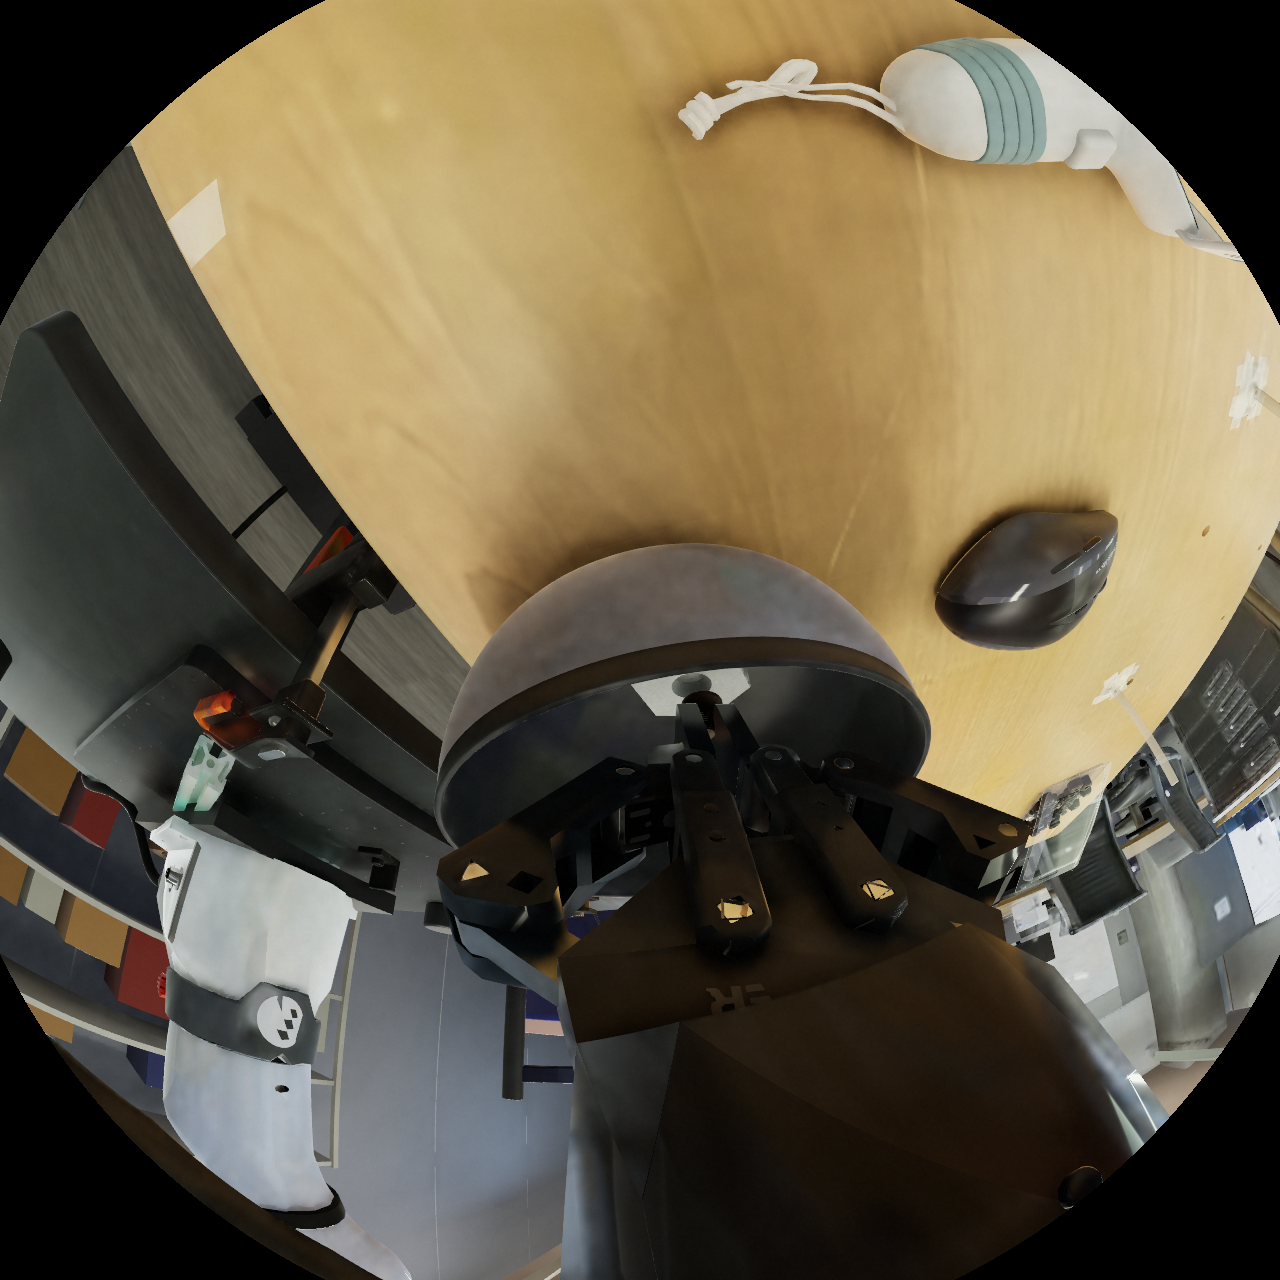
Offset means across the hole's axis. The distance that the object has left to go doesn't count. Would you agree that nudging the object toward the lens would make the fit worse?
Yes

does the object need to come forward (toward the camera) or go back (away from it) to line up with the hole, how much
back, 9 mm

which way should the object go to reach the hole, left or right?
left

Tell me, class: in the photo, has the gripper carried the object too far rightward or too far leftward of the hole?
It has carried it too far rightward.

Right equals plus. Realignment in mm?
-3 mm

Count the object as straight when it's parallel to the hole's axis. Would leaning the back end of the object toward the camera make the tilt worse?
Yes

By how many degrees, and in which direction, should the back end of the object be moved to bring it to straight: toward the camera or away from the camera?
4°, away from the camera

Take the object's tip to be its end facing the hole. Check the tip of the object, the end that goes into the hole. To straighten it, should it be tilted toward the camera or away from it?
Toward the camera
